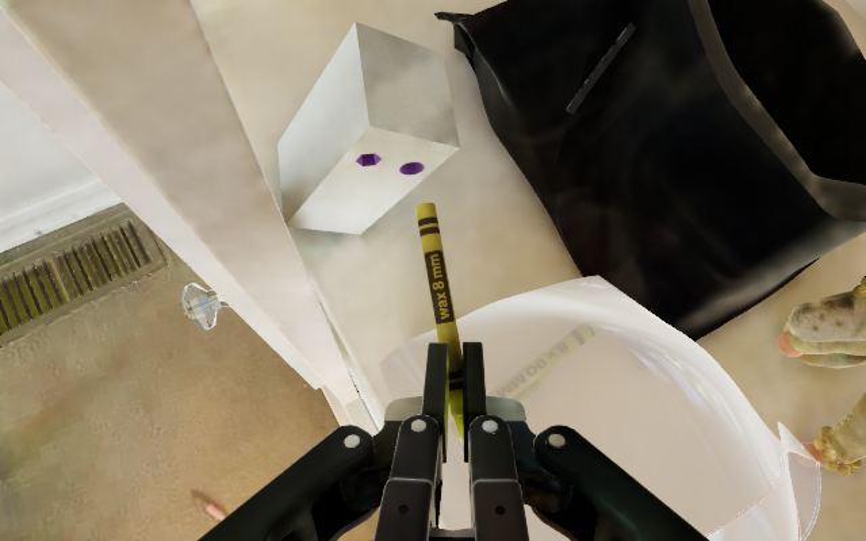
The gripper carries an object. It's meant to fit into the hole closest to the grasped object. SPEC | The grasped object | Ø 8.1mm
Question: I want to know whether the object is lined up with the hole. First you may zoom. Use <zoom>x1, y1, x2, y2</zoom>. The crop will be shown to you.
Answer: <zoom>340, 130, 510, 300</zoom>
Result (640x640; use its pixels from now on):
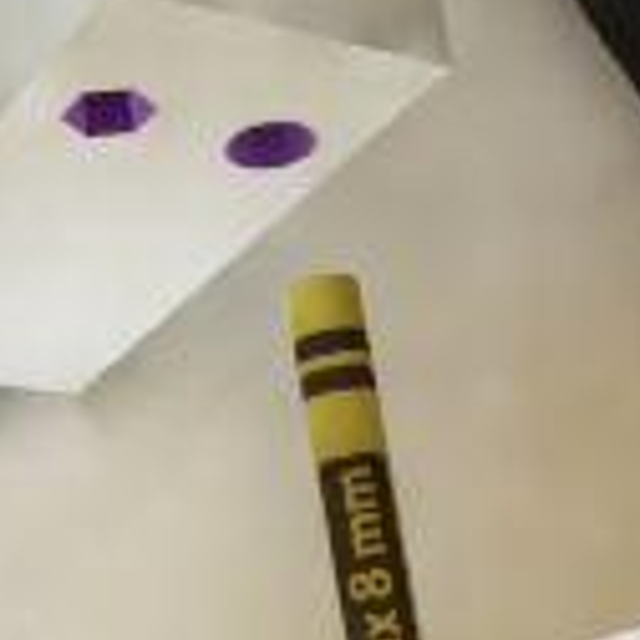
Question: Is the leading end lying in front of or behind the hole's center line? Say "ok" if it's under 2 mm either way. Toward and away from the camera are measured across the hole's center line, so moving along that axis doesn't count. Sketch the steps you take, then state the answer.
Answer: Leading end at [320, 284], hole at [271, 146]
Gap along the axis ≈ 16.9 mm
Pushed straight in, it lands at [297, 144]
Its miss has a component of 3.0 px away from the viewer
Scale that way ≈ 4.56 px/mm
Offset = 3.0 / 4.56 = 0.7 mm
Final answer: ok
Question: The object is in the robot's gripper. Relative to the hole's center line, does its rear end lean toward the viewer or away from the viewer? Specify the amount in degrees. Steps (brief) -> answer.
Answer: If it were straight, the object would be seen about 65° from end-on
It's seen about 73° from end-on
Its rear end leans 73 - 65 = 8° away from the viewer, so its leading end points toward the viewer
Final answer: away, 8 degrees
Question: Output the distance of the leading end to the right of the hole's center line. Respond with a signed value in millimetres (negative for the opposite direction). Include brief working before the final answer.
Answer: Leading end at [320, 284], hole at [271, 146]
Gap along the axis ≈ 16.9 mm
Pushed straight in, it lands at [297, 144]
Its miss has a component of 25.9 px to the right
Scale that way ≈ 9.16 px/mm
Offset = 25.9 / 9.16 = 2.8 mm
Final answer: 2.8
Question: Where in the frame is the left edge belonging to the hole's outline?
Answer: [227, 153]
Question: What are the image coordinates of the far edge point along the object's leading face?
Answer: [321, 294]
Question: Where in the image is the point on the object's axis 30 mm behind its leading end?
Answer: [368, 558]
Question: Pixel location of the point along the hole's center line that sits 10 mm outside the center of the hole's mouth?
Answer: [284, 227]
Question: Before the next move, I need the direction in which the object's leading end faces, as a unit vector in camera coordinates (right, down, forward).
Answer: [-0.17, -0.97, 0.17]
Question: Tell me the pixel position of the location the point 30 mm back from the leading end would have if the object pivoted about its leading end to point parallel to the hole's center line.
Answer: [364, 549]
